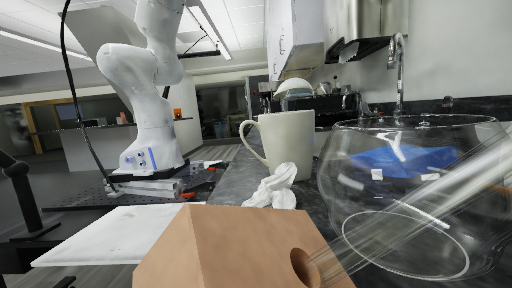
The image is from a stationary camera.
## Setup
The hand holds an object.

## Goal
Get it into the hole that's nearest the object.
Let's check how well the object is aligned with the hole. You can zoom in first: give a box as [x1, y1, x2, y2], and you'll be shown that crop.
[270, 138, 420, 288]
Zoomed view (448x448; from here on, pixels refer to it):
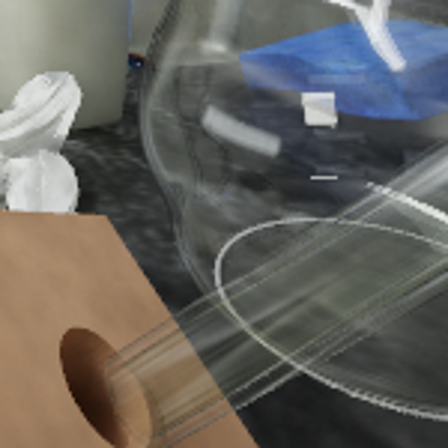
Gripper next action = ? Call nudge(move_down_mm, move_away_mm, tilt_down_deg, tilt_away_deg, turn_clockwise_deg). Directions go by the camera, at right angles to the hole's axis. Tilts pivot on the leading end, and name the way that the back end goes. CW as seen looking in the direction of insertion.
nudge(-3.0, -2.0, -3, -3, 0)
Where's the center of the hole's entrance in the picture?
[105, 385]
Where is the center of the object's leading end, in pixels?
[133, 402]
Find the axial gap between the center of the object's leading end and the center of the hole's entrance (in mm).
1
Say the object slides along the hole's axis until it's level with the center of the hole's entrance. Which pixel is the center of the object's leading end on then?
[128, 406]
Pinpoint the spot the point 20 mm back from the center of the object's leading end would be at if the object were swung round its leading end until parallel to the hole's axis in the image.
[265, 308]
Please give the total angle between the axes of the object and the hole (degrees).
4
